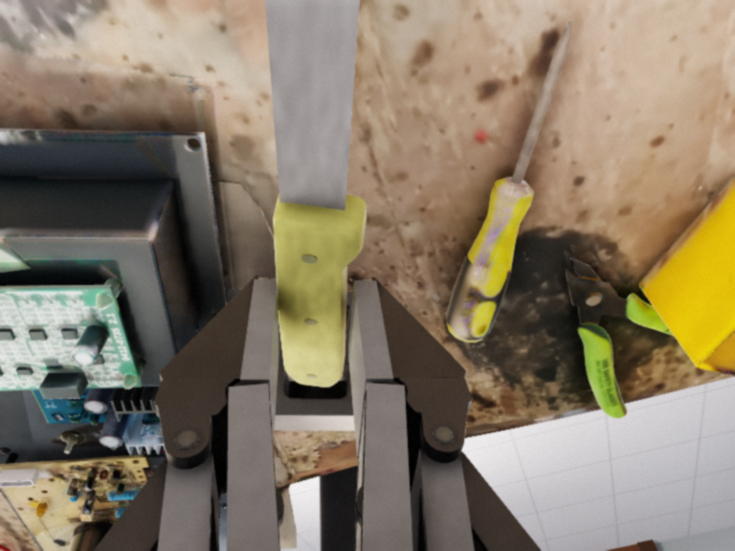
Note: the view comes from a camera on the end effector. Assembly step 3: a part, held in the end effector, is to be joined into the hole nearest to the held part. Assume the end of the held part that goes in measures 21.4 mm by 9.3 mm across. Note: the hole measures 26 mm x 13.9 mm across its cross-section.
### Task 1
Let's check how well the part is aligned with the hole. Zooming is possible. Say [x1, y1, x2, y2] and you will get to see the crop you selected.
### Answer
[230, 280, 370, 420]
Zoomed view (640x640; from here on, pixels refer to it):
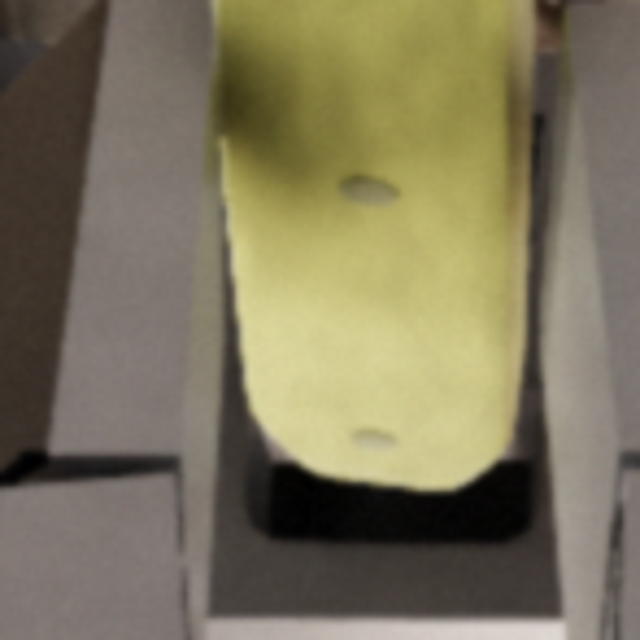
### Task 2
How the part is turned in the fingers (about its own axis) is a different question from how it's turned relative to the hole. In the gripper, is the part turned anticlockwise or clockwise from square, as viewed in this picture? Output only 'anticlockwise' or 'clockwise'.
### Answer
clockwise
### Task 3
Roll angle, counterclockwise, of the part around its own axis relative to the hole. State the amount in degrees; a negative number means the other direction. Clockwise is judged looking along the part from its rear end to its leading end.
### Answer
-6.6
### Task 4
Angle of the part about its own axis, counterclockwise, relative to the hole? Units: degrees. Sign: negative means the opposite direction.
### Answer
-6.6
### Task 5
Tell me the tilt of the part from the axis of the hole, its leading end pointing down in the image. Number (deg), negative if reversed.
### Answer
7.3
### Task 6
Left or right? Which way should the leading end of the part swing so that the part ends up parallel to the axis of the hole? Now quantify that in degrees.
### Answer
Right, 0.7°
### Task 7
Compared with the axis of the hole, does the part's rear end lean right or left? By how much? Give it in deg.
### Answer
Right, 0.7°
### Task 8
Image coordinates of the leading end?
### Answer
(389, 440)
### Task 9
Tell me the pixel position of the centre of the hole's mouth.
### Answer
(394, 465)
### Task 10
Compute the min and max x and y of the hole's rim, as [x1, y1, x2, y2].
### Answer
[244, 388, 541, 543]
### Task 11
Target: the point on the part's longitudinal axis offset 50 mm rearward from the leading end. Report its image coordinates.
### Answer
(386, 186)
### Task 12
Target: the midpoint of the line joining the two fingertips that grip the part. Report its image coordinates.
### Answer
(388, 188)
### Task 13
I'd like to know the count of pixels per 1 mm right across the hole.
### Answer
11.3
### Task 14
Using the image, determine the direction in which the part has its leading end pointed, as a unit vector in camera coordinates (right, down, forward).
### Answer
[-0.08, 0.50, 0.86]
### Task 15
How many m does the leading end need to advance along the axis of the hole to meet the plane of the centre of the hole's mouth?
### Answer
Can't tell exactly when looking along the axis: roughly 0.0000 to 0.0240 m. A side view would settle it.
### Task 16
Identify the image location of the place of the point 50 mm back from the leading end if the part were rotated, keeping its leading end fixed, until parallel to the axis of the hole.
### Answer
(373, 276)
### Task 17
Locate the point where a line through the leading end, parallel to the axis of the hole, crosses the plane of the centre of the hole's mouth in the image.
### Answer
(391, 467)
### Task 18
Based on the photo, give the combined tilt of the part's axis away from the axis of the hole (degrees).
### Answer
7.3°
